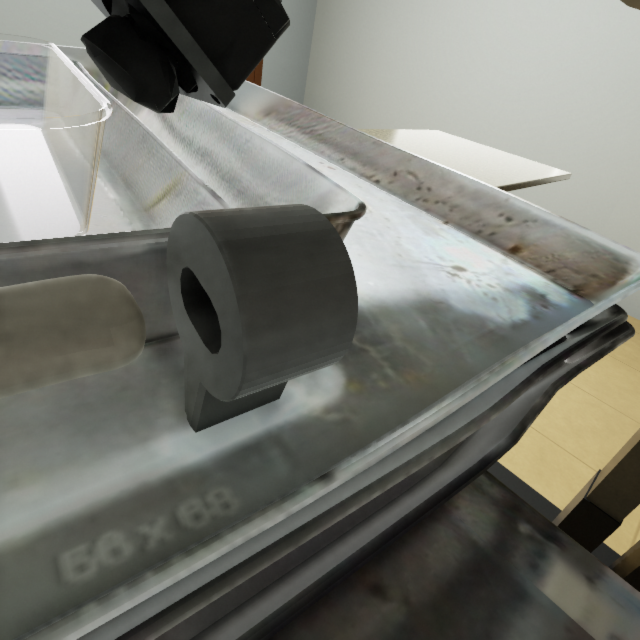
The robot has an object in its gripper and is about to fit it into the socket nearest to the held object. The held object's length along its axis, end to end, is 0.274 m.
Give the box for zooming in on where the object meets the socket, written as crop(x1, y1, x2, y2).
crop(20, 120, 350, 450)
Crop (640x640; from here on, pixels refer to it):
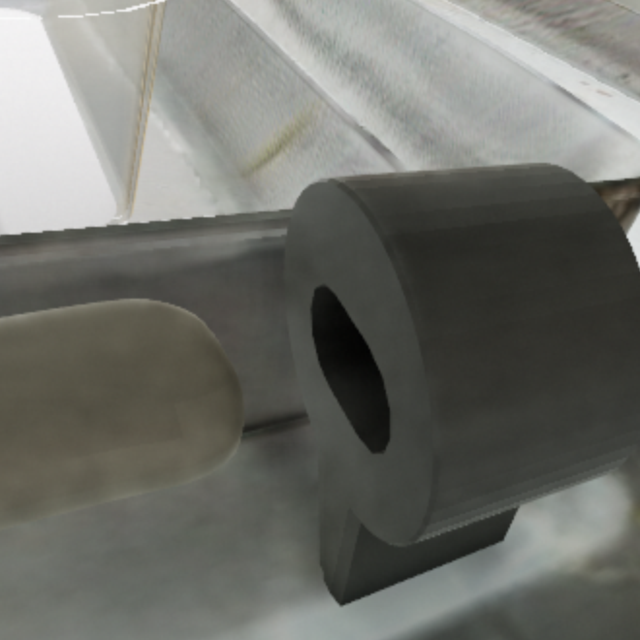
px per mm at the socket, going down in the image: 7.4
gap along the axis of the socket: 14.7 mm
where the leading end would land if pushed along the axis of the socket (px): (340, 351)

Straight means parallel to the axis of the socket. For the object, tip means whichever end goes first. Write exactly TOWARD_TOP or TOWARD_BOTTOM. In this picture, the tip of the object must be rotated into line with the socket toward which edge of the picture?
TOWARD_BOTTOM

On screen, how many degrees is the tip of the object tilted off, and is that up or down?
2°, up
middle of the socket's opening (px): (348, 368)
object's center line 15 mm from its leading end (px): (92, 405)

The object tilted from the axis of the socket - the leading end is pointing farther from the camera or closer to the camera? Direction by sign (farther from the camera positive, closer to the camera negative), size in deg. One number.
1

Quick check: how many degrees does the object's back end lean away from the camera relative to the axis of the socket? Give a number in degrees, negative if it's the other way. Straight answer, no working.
-1
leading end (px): (227, 374)
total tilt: 3°
